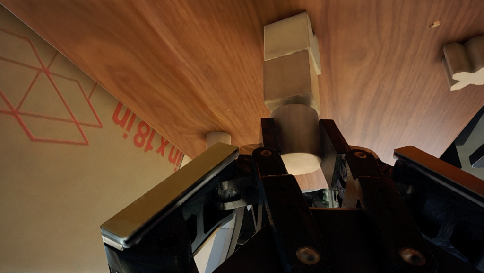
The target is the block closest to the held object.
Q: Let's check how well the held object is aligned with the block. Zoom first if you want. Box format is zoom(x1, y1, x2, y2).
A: zoom(220, 60, 360, 200)
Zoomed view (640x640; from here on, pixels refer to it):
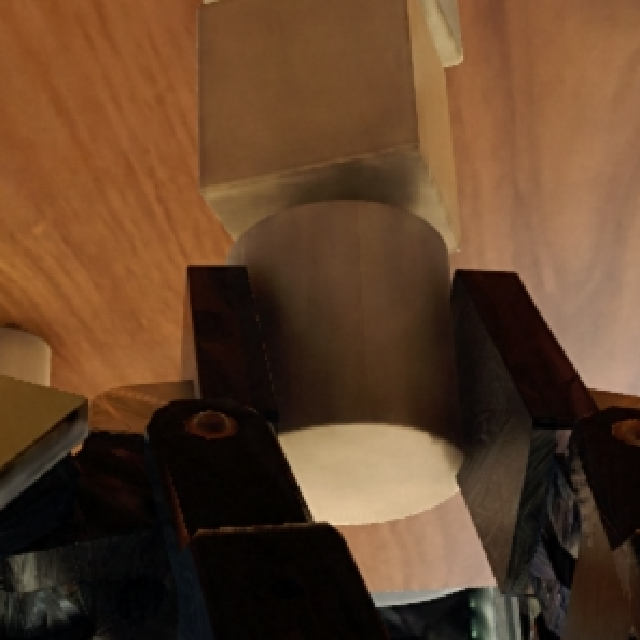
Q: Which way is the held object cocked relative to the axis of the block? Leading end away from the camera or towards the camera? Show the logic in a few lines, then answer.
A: Leading end at [335, 263]
30 mm back along its center line: [348, 477]
If it were straight, that would be at [349, 486]
The difference has a component of 8.1 px towards the camera
At about 2.76 px/mm, that's 8.1 / 2.76 = 2.9 mm
Its rear end leans asin(2.9 / 30) = 6° that way, so its leading end points away from the camera
=> away
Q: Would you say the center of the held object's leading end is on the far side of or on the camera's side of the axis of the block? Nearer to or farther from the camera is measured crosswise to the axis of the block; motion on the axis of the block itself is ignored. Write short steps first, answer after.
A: Leading end at [335, 263], block at [335, 223]
Gap along the axis ≈ 7.9 mm
Pushed straight on, it lands at [332, 209]
Its miss has a component of 14.4 px towards the camera
Scale that way ≈ 3.76 px/mm
Offset = 14.4 / 3.76 = 3.8 mm
=> camera's side
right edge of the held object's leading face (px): [449, 255]
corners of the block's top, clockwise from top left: [195, 192], [420, 145], [465, 253], [264, 288]
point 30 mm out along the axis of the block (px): [348, 435]
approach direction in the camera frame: [0.01, -0.91, 0.41]
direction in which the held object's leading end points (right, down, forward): [0.03, -0.87, 0.50]
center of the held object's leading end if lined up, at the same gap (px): [338, 277]
